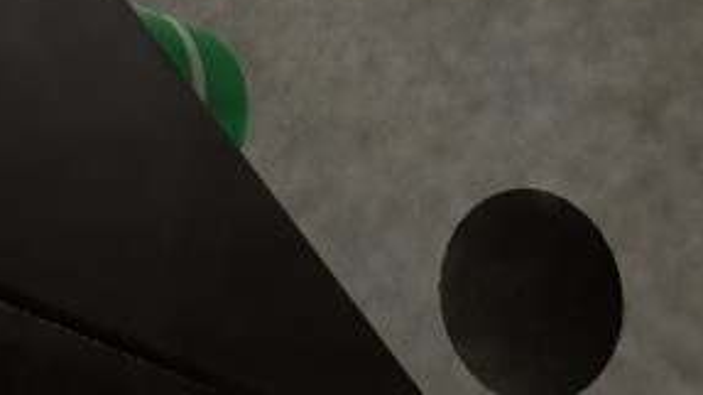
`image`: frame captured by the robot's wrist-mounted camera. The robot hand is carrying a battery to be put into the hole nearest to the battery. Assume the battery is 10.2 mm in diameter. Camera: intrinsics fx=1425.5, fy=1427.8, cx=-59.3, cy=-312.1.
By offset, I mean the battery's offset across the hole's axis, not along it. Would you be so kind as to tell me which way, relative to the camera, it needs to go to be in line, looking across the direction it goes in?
Toward the camera

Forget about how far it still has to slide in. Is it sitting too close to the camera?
No

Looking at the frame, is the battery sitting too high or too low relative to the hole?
Too high

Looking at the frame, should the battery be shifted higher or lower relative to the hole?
Lower
